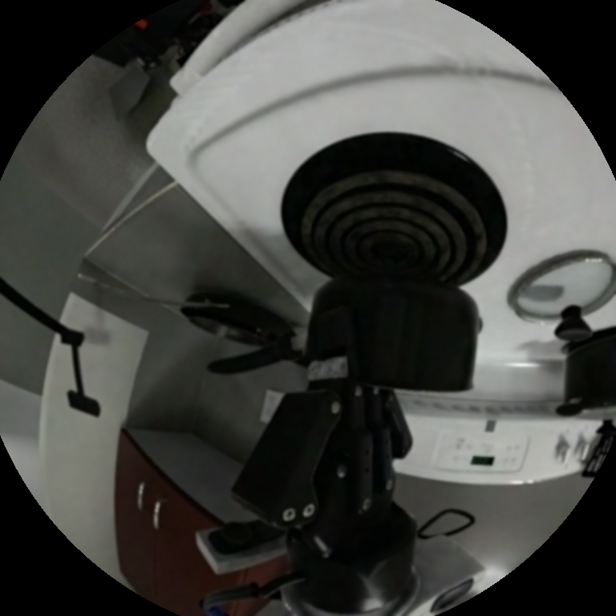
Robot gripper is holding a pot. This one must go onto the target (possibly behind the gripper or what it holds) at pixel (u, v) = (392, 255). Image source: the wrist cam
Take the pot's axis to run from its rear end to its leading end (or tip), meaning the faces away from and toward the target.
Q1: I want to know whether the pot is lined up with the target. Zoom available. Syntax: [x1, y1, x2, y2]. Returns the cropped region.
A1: [260, 120, 590, 450]
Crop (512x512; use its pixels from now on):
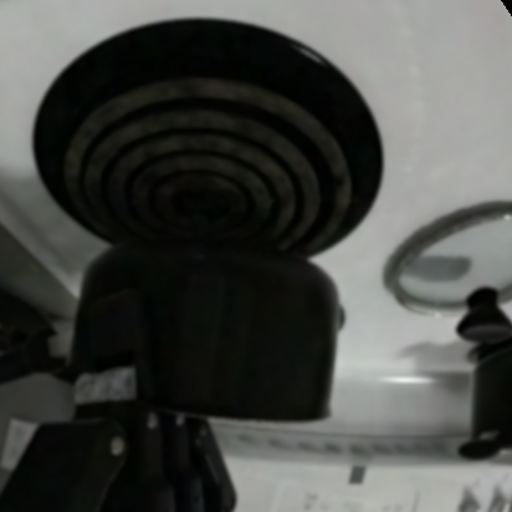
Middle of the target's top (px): [204, 210]
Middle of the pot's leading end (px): [212, 273]
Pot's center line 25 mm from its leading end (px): [208, 320]
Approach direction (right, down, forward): [0.23, -0.91, 0.34]
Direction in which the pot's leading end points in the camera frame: [0.16, -0.98, 0.13]
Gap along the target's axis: 28.4 mm
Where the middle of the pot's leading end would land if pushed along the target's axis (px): [215, 228]
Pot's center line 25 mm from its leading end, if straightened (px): [208, 317]
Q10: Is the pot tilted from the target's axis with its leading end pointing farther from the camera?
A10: No
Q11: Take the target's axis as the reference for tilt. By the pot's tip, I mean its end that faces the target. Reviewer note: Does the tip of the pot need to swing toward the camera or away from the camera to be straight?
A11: The tip needs to swing 13° away from the camera.
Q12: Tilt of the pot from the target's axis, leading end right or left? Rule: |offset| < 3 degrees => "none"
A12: none
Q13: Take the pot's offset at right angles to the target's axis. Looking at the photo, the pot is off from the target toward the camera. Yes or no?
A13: No
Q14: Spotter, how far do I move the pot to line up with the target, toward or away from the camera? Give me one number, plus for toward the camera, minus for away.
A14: +16.2 mm
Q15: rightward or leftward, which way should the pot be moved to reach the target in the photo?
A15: leftward
